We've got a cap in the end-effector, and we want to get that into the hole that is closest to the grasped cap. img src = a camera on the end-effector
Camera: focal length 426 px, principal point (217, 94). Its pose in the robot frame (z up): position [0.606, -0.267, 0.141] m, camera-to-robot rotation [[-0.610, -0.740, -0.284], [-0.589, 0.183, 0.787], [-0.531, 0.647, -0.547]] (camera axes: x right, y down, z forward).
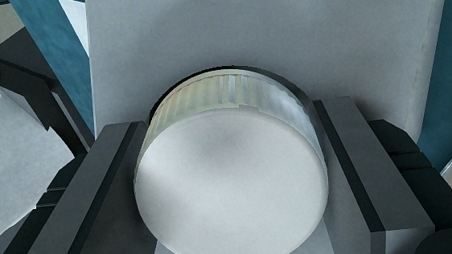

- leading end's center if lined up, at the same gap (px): (234, 161)
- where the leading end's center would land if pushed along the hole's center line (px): (230, 140)
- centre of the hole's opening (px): (233, 154)
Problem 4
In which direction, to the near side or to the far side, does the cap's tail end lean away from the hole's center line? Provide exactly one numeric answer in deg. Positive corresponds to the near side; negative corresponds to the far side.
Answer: 0
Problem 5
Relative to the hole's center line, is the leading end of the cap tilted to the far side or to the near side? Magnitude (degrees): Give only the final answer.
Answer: 0 degrees
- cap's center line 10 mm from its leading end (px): (230, 175)
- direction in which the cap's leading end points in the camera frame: [0.03, -0.37, 0.93]
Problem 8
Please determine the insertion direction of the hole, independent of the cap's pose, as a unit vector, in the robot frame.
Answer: [0.00, 0.65, -0.76]
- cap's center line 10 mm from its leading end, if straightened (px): (231, 175)
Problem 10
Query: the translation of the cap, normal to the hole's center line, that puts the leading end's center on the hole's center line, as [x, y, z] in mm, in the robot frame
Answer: [-3.0, 1.1, 0.9]
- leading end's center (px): (230, 147)
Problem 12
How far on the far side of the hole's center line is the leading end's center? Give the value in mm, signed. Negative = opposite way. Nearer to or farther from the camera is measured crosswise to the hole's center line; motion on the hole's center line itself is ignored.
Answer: -3.3
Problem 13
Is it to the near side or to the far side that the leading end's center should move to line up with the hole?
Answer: far side
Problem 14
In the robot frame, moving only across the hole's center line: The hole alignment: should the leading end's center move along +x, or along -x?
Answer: -x
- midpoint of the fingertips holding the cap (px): (232, 171)
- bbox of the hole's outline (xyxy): [140, 65, 328, 230]
